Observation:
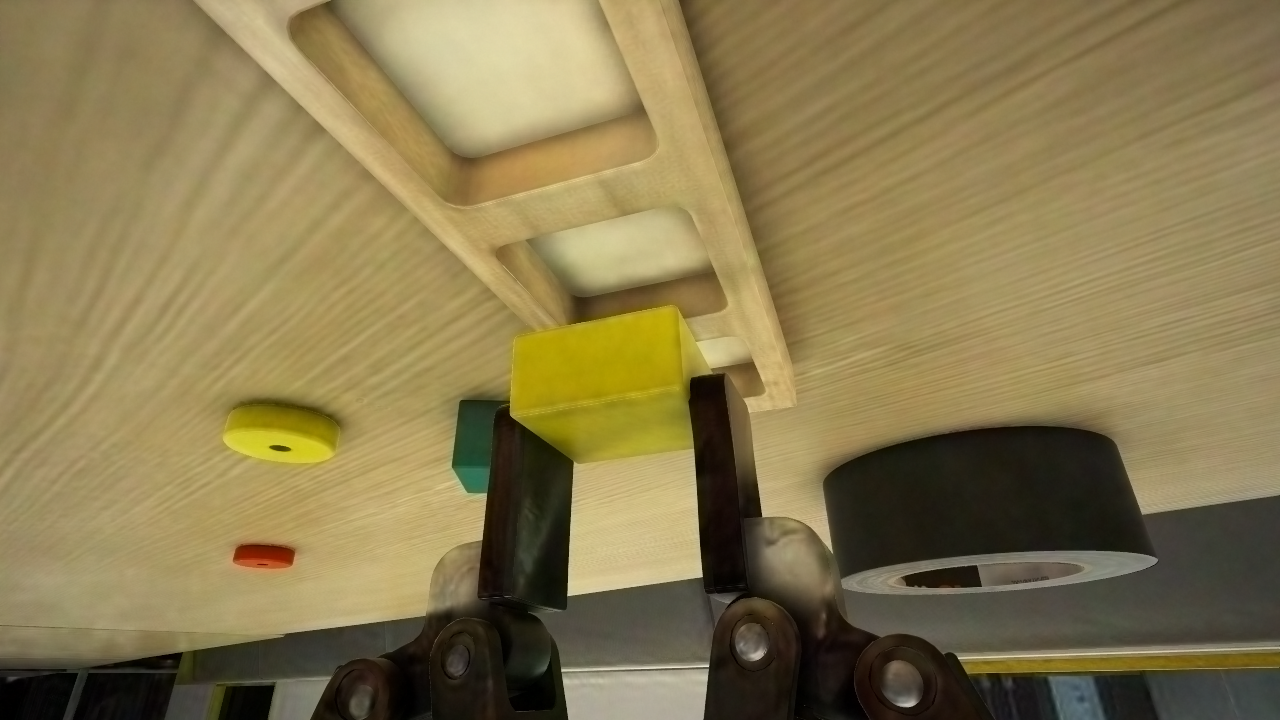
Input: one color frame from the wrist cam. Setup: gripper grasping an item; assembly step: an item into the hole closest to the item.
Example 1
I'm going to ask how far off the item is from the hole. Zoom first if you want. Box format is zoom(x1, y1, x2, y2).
zoom(330, 40, 820, 530)
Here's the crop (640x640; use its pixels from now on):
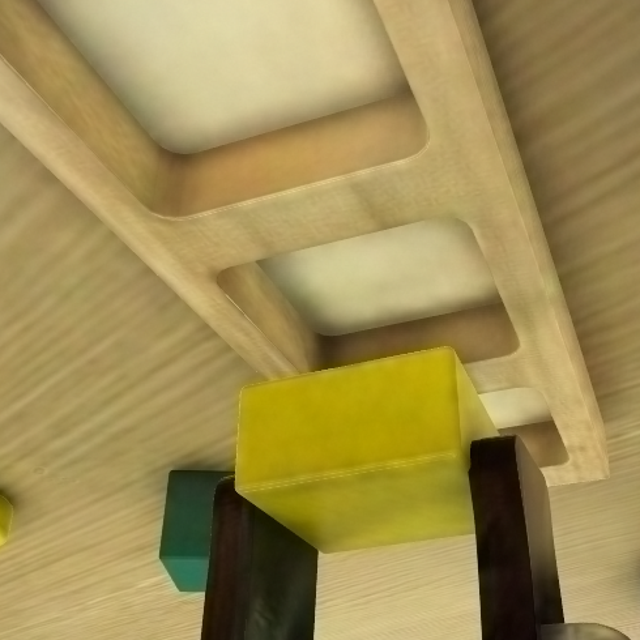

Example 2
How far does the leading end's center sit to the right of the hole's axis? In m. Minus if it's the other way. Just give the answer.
0.0001

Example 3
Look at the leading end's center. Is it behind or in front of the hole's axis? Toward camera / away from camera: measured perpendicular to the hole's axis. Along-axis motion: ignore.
behind

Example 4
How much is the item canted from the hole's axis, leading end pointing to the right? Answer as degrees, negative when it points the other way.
-1

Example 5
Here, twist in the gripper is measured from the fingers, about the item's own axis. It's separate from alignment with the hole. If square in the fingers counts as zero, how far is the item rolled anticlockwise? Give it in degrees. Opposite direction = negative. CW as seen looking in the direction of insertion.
-2

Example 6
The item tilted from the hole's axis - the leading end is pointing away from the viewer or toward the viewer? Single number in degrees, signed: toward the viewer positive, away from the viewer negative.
0
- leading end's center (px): (379, 411)
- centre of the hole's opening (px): (378, 316)
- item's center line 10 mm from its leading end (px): (380, 471)
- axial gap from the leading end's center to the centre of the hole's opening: 0.0161 m
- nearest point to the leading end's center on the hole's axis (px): (378, 406)
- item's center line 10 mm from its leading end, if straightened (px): (378, 470)
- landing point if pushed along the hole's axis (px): (379, 322)
